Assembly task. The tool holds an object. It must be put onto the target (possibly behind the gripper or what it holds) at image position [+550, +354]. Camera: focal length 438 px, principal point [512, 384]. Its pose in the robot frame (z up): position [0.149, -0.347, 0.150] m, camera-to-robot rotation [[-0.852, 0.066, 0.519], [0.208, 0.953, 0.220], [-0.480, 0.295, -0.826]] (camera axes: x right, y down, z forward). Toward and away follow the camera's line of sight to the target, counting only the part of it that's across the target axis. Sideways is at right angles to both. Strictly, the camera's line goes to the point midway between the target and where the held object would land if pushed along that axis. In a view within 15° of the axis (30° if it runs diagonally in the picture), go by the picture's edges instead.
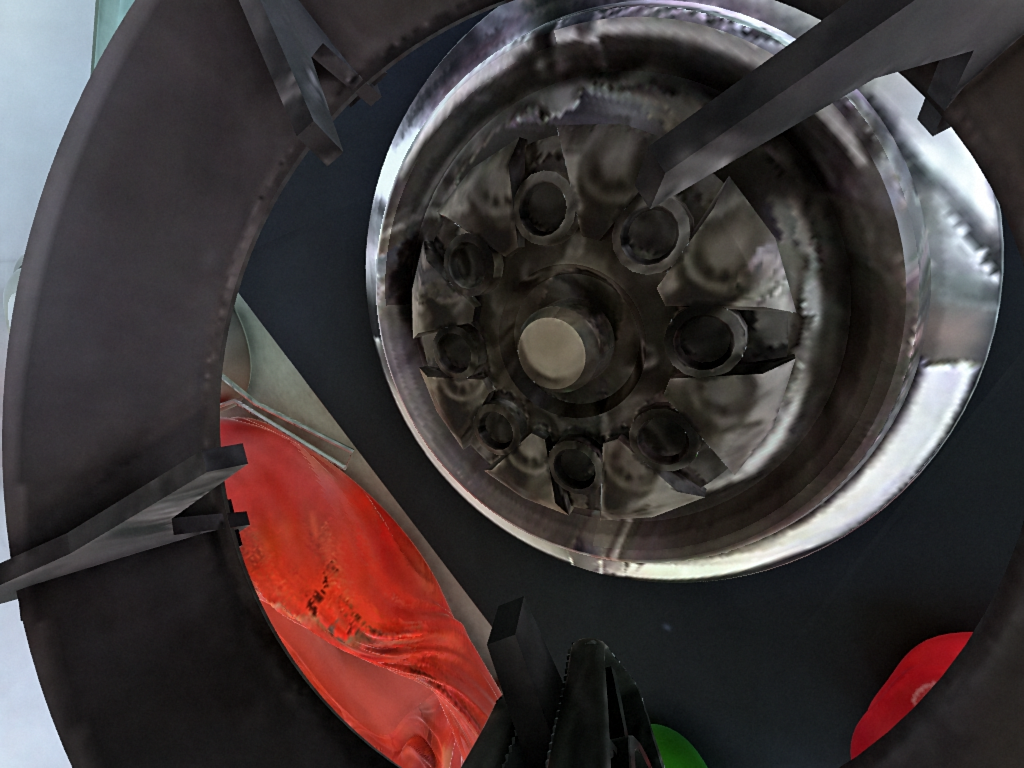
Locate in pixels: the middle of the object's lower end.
[502, 374]
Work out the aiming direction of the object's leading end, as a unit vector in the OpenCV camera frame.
[0.38, 0.10, 0.92]
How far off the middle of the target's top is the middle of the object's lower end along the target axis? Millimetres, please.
40.5 mm
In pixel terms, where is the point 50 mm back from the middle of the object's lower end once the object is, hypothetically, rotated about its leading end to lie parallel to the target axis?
[360, 452]
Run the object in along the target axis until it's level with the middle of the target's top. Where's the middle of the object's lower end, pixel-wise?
[560, 341]
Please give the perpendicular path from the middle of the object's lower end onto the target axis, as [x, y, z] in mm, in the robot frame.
[4.7, 4.0, 0.0]
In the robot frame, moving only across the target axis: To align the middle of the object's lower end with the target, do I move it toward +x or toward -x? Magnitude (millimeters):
+x, 4.7 mm
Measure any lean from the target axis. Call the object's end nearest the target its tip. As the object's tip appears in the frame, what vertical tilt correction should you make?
Tip tilted up
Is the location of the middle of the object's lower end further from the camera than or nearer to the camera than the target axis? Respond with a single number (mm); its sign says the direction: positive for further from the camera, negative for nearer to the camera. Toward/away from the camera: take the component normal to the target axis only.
-5.8
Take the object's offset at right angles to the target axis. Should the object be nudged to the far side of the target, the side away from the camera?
Yes
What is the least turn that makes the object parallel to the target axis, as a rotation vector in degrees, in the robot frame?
[-22, 9, 0]
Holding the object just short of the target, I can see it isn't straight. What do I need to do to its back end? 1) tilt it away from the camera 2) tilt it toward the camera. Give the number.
1
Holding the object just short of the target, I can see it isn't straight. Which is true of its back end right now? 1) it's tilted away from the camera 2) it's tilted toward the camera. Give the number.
2
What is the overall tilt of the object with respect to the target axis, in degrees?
24.0°
